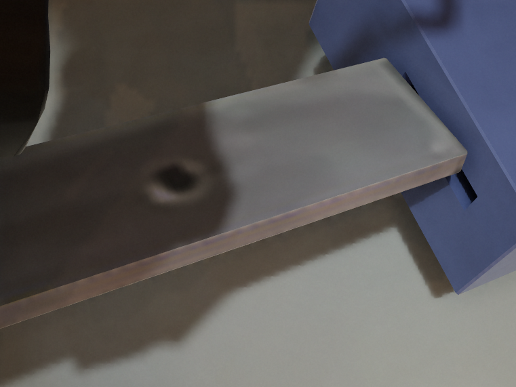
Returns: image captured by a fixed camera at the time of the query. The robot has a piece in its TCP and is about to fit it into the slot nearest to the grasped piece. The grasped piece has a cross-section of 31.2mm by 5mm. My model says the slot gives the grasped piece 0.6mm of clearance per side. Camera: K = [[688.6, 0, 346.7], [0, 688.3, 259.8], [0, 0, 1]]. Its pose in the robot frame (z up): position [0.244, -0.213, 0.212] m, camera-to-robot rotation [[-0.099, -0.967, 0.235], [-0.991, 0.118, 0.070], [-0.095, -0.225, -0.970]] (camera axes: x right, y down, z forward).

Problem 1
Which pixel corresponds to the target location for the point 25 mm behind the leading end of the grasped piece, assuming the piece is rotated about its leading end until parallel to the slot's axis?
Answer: (318, 139)
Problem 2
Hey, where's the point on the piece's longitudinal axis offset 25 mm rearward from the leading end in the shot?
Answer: (319, 140)
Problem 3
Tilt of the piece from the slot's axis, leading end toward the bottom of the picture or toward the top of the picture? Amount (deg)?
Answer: Up, 0.8°
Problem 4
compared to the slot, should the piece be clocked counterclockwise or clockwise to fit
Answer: clockwise
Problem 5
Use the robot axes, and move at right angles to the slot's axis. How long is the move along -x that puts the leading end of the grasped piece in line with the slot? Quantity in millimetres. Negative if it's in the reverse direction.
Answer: 4.4
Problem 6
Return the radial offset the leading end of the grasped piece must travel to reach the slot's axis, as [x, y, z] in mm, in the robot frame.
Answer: [-4.4, 1.9, -7.0]
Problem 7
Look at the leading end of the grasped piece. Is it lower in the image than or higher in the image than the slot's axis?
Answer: Higher
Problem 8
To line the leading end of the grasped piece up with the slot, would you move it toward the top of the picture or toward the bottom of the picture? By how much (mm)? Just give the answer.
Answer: Down, 6.5 mm
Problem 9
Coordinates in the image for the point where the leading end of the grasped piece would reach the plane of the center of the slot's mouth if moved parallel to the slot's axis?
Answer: (442, 106)
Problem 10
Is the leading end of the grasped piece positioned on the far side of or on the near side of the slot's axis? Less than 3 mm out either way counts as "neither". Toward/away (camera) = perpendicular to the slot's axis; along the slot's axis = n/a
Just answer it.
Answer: Near side
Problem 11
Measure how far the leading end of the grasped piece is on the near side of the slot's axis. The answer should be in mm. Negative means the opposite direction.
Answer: 5.5
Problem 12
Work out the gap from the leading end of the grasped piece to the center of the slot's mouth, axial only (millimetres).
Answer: 4.5 mm
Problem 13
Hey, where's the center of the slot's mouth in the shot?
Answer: (434, 140)
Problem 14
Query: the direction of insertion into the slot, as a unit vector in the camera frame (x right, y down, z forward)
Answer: [0.85, -0.31, 0.43]
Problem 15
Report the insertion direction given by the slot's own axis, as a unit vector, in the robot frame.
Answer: [0.32, -0.85, -0.43]
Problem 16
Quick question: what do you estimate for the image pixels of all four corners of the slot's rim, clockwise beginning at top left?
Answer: (405, 71), (477, 196), (464, 210), (395, 89)
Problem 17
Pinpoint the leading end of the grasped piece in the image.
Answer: (424, 110)
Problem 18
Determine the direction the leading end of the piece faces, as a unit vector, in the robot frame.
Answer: [0.33, -0.84, -0.43]
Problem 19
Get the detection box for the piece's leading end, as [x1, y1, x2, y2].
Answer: [381, 57, 473, 168]
